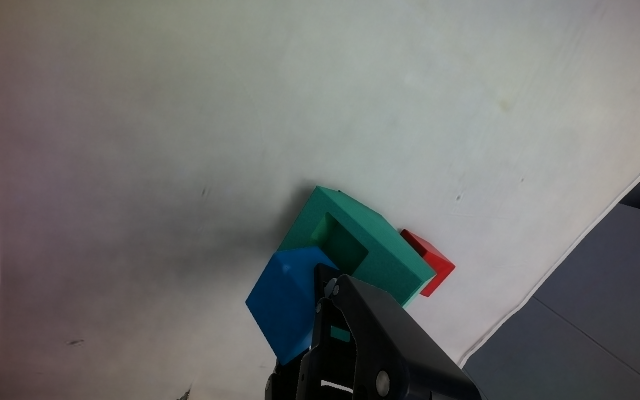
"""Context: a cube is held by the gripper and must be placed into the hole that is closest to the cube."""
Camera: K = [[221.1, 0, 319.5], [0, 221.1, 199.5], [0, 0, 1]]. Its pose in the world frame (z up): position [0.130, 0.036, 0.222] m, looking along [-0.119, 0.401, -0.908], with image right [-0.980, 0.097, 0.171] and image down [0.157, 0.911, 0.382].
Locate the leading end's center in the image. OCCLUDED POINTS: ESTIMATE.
(321, 288)
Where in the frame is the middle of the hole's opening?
(330, 253)
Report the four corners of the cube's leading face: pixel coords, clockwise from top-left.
(317, 244), (360, 290), (326, 334), (290, 286)
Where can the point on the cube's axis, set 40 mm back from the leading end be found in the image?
(287, 302)
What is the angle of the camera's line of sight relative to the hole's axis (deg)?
35°
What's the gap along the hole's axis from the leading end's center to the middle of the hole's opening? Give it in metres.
0.0042 m
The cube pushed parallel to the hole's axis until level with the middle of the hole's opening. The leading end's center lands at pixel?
(324, 287)
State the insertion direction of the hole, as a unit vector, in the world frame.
[-0.67, 0.49, -0.56]
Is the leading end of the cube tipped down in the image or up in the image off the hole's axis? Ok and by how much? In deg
Up, 3°
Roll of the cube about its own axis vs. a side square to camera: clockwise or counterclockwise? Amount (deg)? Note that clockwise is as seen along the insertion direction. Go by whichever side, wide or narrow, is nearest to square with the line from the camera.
Counterclockwise, 25°
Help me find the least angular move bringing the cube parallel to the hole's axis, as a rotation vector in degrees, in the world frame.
[2, 3, -1]
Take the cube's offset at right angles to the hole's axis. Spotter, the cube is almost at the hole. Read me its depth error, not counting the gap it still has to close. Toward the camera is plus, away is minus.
-12.9 mm
